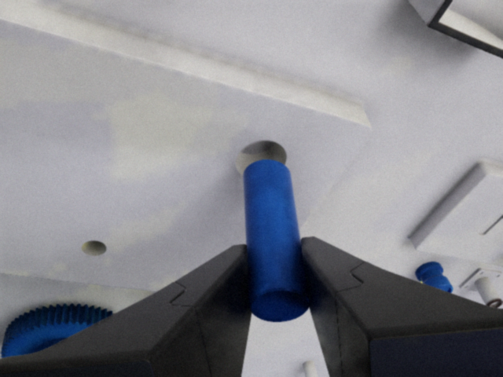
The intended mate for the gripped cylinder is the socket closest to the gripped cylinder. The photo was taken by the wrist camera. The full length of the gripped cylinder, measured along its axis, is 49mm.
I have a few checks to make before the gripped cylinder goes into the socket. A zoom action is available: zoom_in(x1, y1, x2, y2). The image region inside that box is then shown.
zoom_in(160, 80, 400, 320)
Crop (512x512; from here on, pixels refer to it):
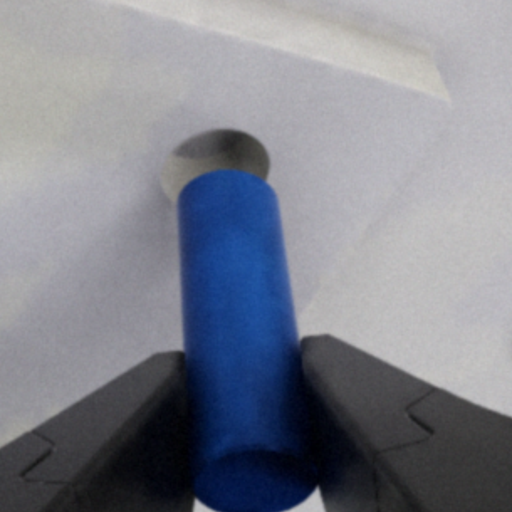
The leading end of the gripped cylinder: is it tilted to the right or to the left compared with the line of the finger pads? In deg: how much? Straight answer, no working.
left, 1°
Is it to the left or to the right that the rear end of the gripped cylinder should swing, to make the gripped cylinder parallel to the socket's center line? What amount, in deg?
right, 6°
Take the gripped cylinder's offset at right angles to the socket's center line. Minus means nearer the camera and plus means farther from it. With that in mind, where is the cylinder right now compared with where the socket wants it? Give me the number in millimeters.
-2 mm
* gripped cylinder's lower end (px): (227, 204)
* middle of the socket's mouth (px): (215, 172)
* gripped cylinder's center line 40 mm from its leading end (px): (247, 422)
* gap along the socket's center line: 10 mm
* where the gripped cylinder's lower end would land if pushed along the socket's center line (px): (217, 163)
